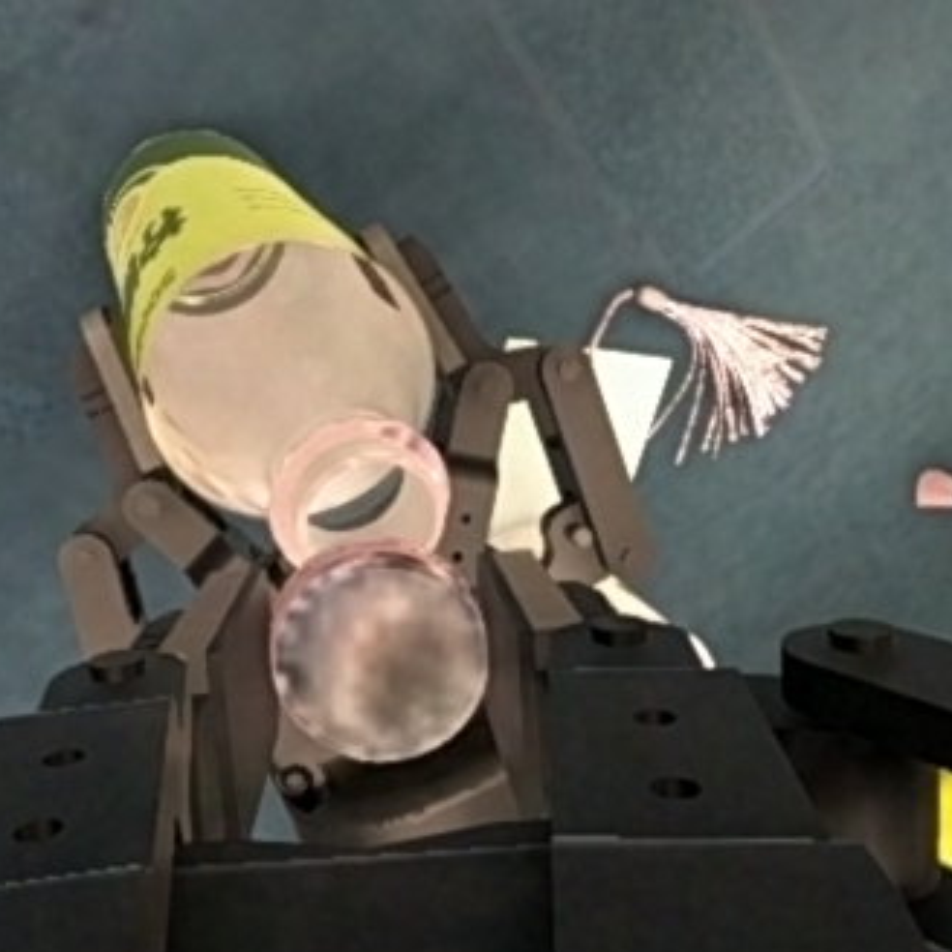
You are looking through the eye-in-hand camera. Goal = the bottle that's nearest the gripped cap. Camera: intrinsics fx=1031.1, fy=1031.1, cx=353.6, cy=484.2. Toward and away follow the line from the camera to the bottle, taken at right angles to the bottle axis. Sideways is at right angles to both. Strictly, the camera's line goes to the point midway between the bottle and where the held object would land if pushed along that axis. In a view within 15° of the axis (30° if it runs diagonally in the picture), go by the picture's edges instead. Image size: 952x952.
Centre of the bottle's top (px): (372, 523)
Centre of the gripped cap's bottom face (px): (376, 638)
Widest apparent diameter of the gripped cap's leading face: 213 px
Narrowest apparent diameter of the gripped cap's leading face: 202 px
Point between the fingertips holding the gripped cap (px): (376, 650)
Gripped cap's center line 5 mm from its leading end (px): (376, 651)
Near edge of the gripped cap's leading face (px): (337, 541)
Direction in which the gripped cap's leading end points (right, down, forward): [0.02, -0.17, 0.98]
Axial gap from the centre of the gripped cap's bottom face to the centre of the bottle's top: 3.3 cm
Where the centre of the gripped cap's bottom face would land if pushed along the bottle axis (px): (329, 524)
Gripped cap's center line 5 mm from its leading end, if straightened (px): (385, 660)

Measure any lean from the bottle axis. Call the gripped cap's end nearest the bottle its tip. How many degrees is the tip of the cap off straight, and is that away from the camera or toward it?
19.5°, away from the camera

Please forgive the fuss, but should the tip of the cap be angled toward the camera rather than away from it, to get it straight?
Yes

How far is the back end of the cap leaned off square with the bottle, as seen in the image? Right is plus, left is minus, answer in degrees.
-6.3°

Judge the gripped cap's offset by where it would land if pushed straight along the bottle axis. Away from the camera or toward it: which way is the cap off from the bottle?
toward

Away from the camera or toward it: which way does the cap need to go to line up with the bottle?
away
